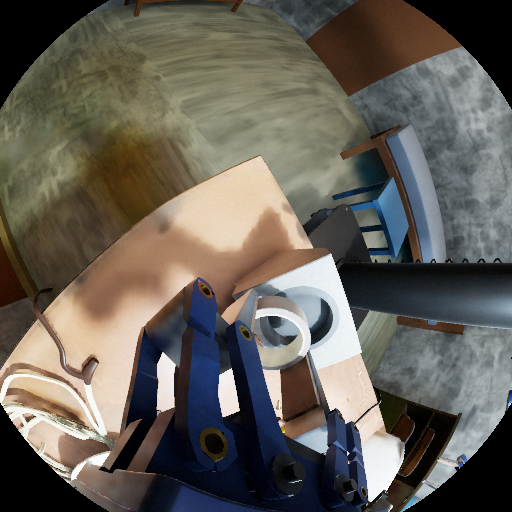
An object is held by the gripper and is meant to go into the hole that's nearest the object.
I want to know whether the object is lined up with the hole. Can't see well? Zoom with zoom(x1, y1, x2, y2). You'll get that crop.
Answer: zoom(140, 190, 340, 390)
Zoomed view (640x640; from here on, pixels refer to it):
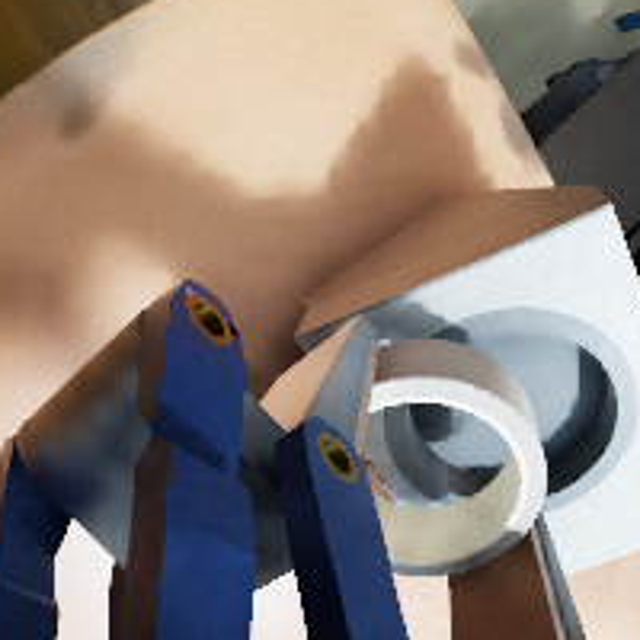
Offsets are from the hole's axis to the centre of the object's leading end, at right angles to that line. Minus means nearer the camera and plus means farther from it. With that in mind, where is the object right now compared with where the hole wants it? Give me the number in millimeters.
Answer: -2.7 mm
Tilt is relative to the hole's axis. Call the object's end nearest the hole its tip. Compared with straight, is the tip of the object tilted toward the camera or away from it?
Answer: The tip is tilted 5.4° away from the camera.
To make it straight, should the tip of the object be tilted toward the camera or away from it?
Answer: The tip should be tilted 5.4° toward the camera.
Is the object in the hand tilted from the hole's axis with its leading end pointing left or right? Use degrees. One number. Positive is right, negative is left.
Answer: -0.6
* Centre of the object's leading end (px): (424, 438)
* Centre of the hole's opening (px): (513, 424)
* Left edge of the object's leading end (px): (316, 442)
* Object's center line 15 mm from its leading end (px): (422, 478)
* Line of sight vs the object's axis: 30.5°
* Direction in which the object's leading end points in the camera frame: [0.10, -0.18, 0.98]
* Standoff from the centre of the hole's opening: 7.0 mm
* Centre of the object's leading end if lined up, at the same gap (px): (516, 443)
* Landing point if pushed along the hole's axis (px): (425, 420)
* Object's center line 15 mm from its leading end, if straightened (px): (421, 484)
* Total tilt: 5.4°
